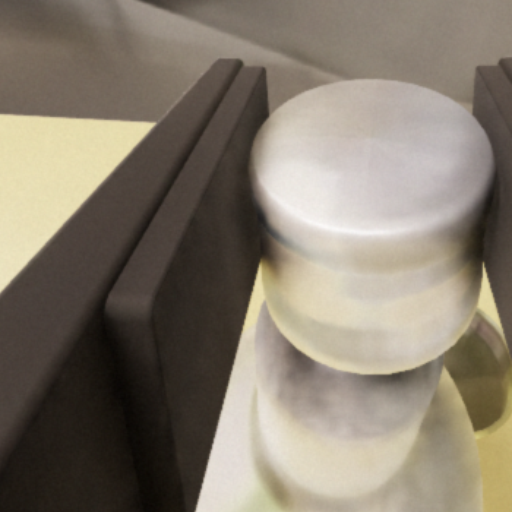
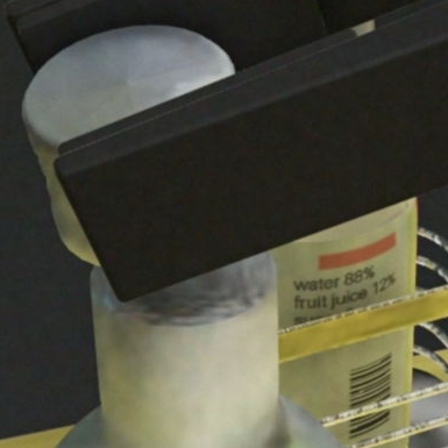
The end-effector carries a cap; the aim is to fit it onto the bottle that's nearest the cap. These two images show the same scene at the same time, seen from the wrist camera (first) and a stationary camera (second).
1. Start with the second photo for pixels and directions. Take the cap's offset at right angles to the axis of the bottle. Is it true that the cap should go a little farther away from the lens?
No
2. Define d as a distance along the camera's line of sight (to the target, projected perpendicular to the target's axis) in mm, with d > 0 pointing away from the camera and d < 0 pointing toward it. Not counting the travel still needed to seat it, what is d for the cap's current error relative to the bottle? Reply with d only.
1.2
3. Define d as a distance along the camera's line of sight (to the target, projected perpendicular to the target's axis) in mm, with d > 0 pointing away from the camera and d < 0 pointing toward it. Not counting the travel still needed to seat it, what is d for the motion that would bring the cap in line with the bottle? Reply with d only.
-1.2
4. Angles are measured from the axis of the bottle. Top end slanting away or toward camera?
toward
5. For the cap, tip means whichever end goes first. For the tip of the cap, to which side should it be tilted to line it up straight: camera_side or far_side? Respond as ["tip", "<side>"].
["tip", "camera_side"]
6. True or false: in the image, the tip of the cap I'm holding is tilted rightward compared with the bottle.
True
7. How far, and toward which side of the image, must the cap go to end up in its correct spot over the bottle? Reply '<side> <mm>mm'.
right 3.1mm
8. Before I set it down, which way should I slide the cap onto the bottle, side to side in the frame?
Right
